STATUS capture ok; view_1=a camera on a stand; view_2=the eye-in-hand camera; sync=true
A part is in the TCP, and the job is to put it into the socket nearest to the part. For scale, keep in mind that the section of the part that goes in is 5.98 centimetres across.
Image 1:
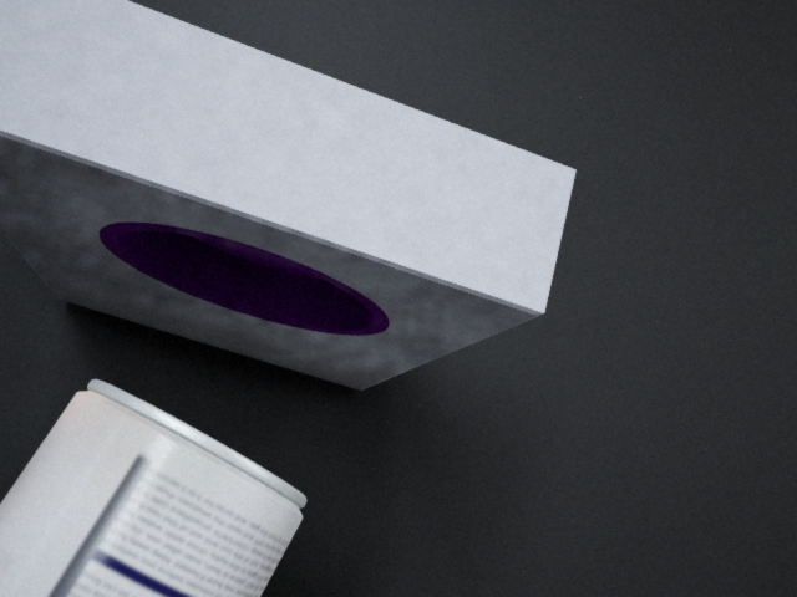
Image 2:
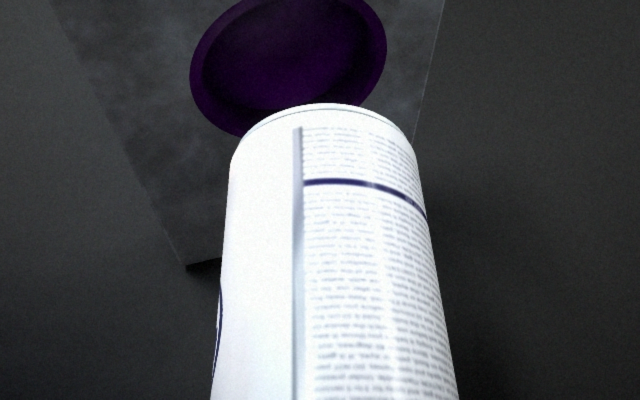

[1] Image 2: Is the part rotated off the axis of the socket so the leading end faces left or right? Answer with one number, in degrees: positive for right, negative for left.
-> 13

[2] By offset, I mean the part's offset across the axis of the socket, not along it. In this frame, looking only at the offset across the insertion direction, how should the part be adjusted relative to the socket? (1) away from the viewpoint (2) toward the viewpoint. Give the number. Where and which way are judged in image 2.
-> 2

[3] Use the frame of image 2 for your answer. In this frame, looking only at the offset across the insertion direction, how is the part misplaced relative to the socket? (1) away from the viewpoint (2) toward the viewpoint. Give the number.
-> 1

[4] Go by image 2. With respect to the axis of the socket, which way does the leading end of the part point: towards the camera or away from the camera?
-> away

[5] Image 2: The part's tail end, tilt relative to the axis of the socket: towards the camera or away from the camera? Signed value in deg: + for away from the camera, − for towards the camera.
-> -4

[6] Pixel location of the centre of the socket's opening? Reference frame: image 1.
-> (247,286)

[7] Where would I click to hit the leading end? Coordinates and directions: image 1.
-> (202,440)

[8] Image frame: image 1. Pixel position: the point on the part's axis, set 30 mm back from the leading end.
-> (130,558)

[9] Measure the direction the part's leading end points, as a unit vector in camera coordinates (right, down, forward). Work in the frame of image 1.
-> [0.46, -0.83, 0.32]

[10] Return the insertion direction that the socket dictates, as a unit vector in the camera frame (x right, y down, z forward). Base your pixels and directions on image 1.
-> [0.26, -0.93, 0.26]

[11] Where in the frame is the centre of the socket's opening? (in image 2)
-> (291,74)

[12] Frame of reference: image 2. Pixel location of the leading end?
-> (323,165)

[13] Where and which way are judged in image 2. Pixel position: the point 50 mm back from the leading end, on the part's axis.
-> (329,308)

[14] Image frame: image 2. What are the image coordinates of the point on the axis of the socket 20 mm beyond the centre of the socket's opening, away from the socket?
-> (305,114)

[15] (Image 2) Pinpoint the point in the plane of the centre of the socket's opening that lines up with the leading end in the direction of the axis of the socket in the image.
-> (295,86)

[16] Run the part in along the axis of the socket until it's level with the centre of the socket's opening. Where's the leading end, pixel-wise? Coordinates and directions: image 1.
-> (250,293)
